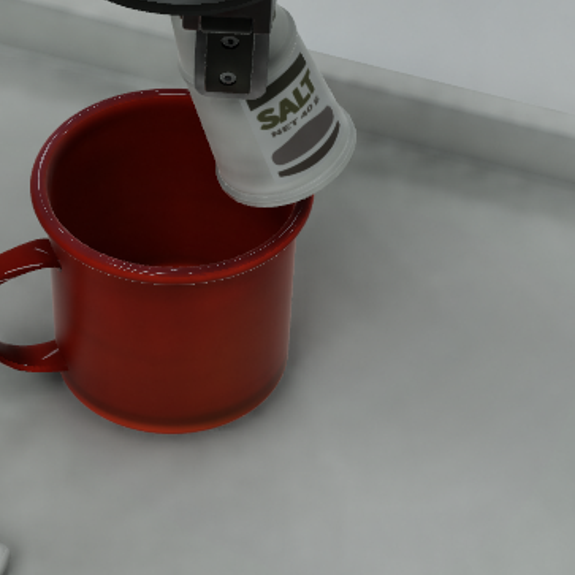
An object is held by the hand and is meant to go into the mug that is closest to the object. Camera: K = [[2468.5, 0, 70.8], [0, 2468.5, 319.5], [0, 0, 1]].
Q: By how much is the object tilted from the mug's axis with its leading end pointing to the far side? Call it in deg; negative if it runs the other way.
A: 2

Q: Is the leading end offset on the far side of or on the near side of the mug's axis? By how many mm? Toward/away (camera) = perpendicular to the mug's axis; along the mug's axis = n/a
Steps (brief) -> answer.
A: Leading end at x=286, y=154, mug at x=172, y=177
Gap along the axis ≈ 15.7 mm
Pushed straight in, it lands at x=285, y=191
Its miss has a component of 11.8 px to the near side
Scale that way ≈ 2.1 px/mm
Offset = 11.8 / 2.1 = 5.6 mm
Answer: 5.6 mm to the near side

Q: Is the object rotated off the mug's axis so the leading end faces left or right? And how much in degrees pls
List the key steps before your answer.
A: Leading end at x=286, y=154
20 mm back along its center line: x=266, y=109
If it were straight, that would be at x=289, y=105
The difference has a component of 22.9 px left
At about 3.26 px/mm, that's 22.9 / 3.26 = 7.0 mm
Its rear end leans asin(7.0 / 20) = 20° that way, so its leading end points right
Answer: 20° right
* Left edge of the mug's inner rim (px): x=44, y=174
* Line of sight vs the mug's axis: 48°
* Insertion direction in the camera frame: [0.03, 0.70, 0.71]
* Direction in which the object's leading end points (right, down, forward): [0.38, 0.65, 0.66]
